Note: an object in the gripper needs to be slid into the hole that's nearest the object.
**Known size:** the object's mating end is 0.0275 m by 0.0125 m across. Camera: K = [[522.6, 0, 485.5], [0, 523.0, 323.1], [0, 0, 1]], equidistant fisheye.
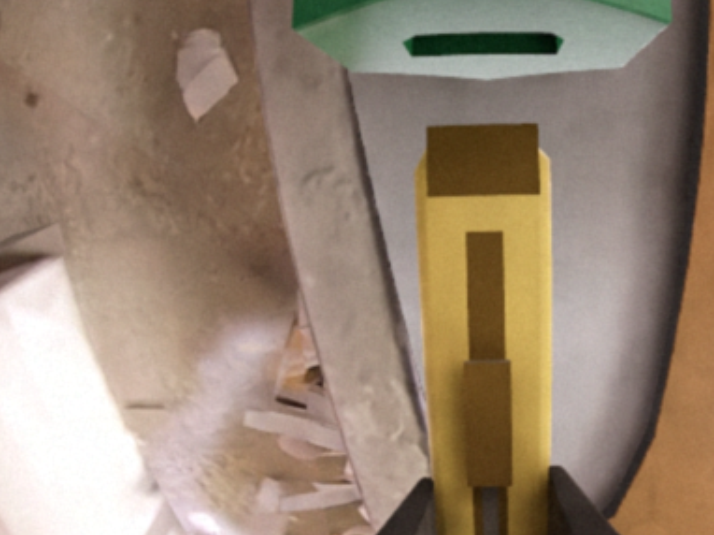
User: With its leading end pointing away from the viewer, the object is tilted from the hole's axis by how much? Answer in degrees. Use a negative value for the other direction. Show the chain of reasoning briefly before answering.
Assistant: If it were straight, the object would be seen about 84° from end-on
It's seen about 74° from end-on
Its rear end leans 84 - 74 = 10° toward the viewer, so its leading end points away from the viewer
=> 10
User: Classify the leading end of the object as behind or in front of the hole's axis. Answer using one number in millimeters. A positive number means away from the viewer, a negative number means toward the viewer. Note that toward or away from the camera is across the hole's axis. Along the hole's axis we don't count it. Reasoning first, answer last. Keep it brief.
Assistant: Leading end at [482, 133], hole at [483, 44]
Gap along the axis ≈ 19.9 mm
Pushed straight in, it lands at [481, 42]
Its miss has a component of 1.9 px toward the viewer
Scale that way ≈ 1.21 px/mm
Offset = 1.9 / 1.21 = 1.6 mm
=> -1.6
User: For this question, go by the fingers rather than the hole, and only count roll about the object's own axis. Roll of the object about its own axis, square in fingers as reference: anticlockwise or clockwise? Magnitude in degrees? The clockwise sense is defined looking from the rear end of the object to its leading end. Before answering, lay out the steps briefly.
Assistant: Across its leading end, its midline runs from [430, 134] to [535, 132]
Square in the fingers, that would run from [430, 135] to [535, 132]
So it's rolled about 0°
=> 0°
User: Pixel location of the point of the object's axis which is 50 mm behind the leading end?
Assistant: [487, 372]
